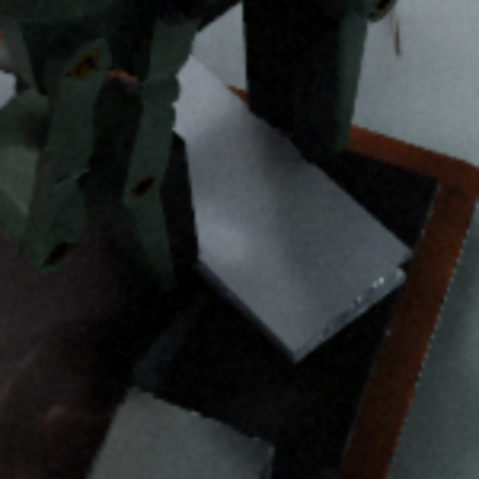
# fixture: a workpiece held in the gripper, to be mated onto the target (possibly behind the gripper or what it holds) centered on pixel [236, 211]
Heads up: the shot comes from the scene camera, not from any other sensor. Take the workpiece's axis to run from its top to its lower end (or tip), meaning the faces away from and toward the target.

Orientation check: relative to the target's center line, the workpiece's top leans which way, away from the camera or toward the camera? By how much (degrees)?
toward, 12 degrees
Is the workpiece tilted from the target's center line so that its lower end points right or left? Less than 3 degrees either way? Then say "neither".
right
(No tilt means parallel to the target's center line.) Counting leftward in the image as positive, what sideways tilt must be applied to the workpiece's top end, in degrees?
-6°
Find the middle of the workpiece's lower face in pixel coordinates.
[237, 195]
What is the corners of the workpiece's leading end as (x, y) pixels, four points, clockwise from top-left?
[76, 139], [188, 57], [411, 256], [294, 357]
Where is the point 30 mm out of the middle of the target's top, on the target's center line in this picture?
[247, 119]
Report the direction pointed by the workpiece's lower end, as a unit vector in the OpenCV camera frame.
[0.07, 0.59, 0.81]
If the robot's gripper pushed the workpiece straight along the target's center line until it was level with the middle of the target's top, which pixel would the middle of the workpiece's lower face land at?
[235, 213]
